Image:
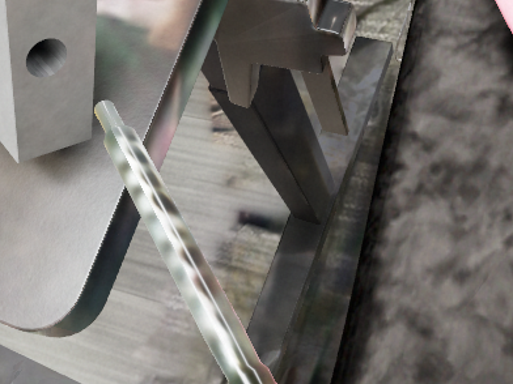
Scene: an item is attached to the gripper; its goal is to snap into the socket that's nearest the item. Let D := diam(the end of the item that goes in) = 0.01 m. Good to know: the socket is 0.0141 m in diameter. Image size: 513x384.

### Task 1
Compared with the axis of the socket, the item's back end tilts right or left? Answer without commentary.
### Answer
Left
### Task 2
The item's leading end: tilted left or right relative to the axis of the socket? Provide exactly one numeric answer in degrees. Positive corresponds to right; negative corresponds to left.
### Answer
+11
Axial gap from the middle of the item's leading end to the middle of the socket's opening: 28.4 mm
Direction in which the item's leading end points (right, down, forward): [-0.46, -0.79, 0.39]
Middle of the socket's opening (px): [46, 58]
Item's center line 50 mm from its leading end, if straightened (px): [203, 217]
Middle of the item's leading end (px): [103, 107]
